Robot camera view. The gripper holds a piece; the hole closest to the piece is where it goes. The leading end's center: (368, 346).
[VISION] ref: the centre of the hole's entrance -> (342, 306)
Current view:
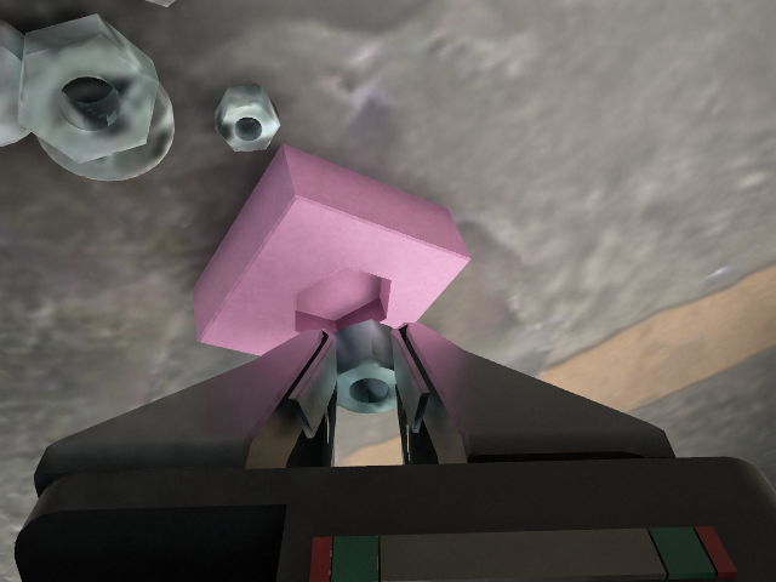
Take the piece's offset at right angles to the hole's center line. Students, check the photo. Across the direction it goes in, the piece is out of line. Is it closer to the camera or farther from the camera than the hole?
Farther
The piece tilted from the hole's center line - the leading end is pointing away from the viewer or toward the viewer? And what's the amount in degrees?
2 degrees away
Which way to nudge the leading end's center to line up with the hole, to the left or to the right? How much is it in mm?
3 mm left
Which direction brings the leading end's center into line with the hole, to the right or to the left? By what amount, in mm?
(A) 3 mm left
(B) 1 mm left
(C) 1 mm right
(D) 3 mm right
A
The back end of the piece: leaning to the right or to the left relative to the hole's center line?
Left
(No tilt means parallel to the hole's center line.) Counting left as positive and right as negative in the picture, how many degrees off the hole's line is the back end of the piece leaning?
11°
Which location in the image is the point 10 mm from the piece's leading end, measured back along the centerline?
(369, 386)
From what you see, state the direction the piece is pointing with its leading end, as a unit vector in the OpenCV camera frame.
[-0.04, -0.72, 0.70]
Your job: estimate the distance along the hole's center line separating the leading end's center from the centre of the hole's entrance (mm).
12
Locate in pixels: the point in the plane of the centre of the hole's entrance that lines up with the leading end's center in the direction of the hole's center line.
(356, 305)
